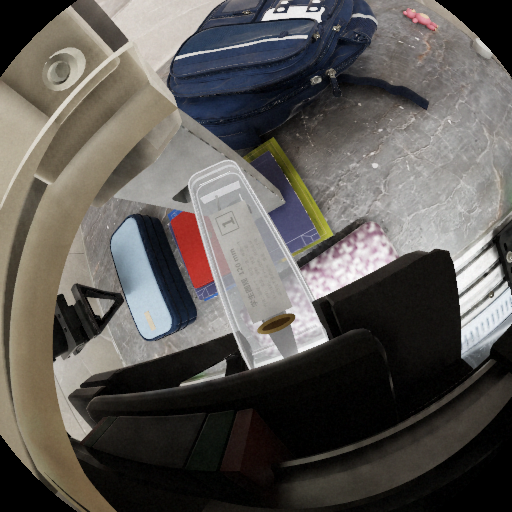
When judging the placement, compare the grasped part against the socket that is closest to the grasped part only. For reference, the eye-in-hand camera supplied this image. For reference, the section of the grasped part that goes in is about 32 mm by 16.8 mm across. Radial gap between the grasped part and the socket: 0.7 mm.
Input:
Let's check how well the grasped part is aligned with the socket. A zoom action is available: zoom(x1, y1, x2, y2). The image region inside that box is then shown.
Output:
zoom(70, 60, 370, 360)
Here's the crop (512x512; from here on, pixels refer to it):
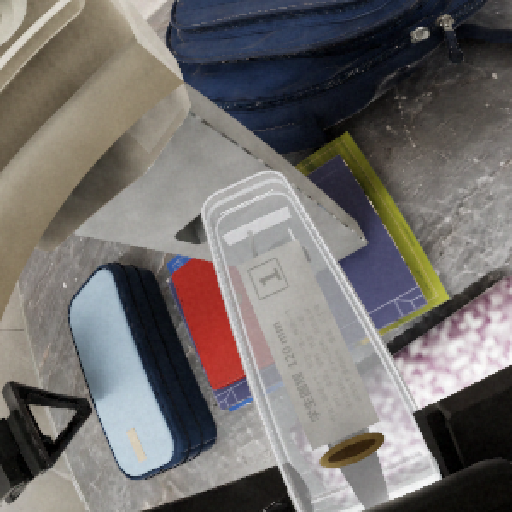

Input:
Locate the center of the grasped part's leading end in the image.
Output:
(242, 191)

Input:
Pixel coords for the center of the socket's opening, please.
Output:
(216, 218)

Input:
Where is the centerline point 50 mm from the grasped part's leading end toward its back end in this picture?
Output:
(296, 318)

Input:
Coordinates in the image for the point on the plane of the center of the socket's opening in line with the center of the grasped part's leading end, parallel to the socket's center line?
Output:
(240, 188)

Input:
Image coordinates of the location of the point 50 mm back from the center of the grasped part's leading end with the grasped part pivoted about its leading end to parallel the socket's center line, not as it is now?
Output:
(299, 318)

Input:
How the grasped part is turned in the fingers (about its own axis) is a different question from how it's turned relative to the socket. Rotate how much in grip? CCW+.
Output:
+10°

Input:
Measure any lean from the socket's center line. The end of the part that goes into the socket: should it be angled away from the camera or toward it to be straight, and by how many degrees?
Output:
Toward the camera, 3°

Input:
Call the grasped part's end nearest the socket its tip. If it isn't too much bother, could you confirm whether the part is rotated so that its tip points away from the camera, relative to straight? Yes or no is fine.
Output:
Yes

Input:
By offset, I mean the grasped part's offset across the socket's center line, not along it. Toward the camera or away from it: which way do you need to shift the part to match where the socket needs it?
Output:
Away

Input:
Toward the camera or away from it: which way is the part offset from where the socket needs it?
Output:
Toward

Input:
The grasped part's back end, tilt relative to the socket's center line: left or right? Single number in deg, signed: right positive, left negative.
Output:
-1

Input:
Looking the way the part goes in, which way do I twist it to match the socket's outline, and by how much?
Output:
Counterclockwise, 21°
